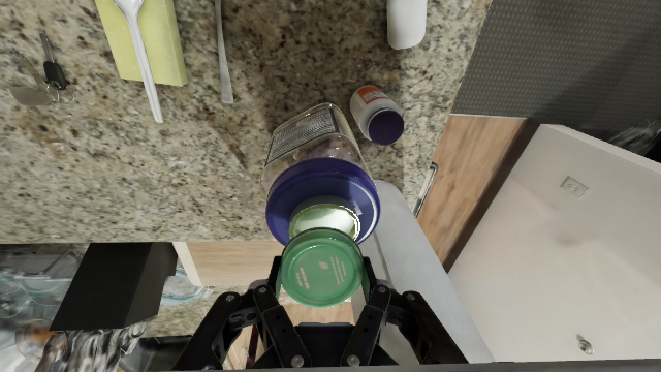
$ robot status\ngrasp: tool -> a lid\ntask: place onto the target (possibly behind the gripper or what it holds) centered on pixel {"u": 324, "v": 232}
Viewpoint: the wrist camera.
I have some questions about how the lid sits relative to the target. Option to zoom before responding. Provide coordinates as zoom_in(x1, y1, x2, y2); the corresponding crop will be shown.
zoom_in(240, 170, 410, 340)
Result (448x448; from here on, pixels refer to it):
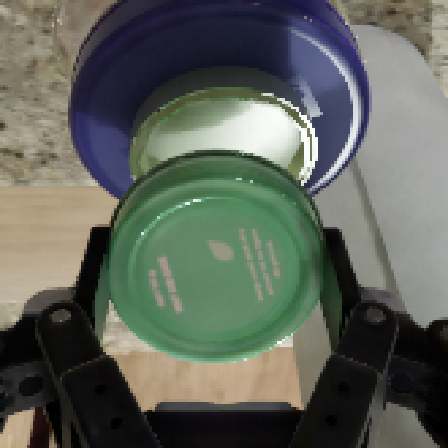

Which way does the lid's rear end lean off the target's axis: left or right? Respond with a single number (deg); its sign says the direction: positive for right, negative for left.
-1

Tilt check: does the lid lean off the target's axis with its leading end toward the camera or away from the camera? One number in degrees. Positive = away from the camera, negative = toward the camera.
+19

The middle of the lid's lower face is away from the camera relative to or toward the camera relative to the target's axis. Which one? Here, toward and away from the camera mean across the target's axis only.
away

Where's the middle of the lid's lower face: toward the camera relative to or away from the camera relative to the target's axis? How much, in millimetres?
away, 12.0 mm
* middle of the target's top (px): x=224, y=163
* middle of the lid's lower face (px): x=216, y=246
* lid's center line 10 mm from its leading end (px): x=216, y=266
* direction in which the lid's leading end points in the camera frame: [-0.05, -0.28, 0.96]
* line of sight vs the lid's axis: 35 deg
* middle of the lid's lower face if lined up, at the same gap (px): x=229, y=222
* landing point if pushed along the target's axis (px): x=212, y=187
